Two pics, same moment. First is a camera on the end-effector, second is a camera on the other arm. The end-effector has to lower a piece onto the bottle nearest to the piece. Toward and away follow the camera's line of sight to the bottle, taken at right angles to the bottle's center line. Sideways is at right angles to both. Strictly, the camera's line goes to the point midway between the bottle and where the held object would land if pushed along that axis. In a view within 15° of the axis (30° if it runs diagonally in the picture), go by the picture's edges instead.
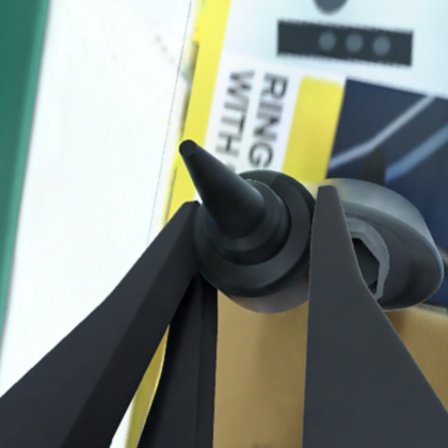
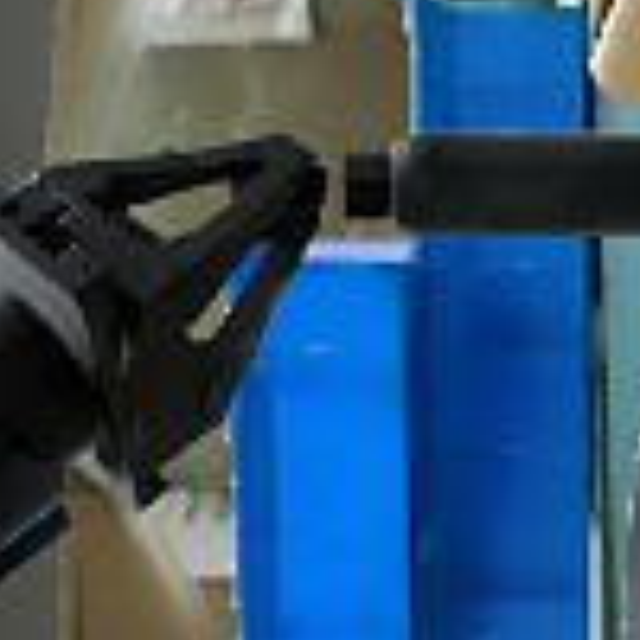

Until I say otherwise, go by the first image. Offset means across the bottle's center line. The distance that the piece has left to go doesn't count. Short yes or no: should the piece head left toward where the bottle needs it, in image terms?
No
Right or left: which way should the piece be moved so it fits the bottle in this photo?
right
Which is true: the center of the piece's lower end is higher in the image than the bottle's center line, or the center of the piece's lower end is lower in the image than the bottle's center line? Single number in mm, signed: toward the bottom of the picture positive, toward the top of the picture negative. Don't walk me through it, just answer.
-6.3
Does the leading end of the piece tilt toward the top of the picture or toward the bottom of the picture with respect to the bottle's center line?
Down
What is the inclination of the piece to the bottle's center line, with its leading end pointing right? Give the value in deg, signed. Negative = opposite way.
5
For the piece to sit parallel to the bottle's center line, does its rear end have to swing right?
Yes
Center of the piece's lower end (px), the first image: (272, 253)
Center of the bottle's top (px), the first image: (340, 273)
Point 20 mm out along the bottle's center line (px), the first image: (334, 293)
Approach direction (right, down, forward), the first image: [0.15, -0.13, 0.98]
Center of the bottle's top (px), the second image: (344, 186)
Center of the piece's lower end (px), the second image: (309, 197)
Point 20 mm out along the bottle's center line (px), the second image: (276, 187)
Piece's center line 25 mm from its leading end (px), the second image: (237, 175)
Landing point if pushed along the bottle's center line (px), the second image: (346, 196)
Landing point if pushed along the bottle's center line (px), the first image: (280, 244)
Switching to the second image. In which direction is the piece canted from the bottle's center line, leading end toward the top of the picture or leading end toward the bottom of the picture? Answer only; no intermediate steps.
Down
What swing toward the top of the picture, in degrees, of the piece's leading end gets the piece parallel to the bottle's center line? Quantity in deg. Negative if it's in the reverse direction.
18
